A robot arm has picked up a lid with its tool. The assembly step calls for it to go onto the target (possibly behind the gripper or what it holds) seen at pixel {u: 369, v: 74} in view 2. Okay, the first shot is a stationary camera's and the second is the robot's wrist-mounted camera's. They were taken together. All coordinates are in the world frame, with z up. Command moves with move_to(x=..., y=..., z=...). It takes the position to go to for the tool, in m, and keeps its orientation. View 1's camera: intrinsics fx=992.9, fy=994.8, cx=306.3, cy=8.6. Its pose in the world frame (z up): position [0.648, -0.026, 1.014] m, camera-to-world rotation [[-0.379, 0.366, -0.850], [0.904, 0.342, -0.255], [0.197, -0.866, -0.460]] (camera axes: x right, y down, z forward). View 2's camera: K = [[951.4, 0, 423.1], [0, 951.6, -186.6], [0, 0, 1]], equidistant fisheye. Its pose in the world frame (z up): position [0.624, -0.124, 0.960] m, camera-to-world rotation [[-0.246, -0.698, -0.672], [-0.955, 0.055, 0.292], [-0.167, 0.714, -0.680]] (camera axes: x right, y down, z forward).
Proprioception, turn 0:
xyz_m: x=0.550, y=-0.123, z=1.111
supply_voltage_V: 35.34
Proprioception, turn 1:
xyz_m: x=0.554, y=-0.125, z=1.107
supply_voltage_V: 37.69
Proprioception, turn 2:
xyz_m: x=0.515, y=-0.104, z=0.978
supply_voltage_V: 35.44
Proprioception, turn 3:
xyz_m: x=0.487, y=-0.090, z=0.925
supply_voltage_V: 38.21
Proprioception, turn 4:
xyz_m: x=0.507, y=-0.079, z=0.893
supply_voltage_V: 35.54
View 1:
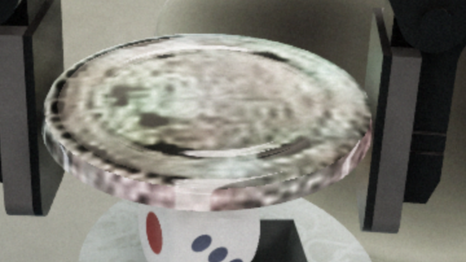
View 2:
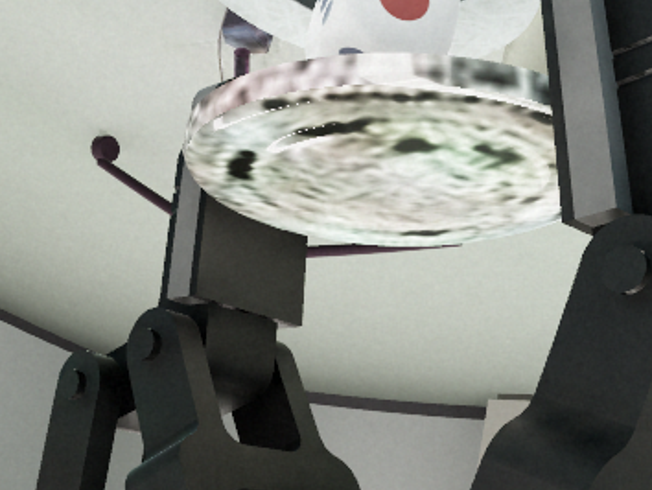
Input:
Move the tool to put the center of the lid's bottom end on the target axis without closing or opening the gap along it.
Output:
move_to(x=0.514, y=-0.075, z=0.893)

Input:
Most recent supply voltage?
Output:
35.54 V

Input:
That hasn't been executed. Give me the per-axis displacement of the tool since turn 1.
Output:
x=-0.047, y=0.046, z=-0.214
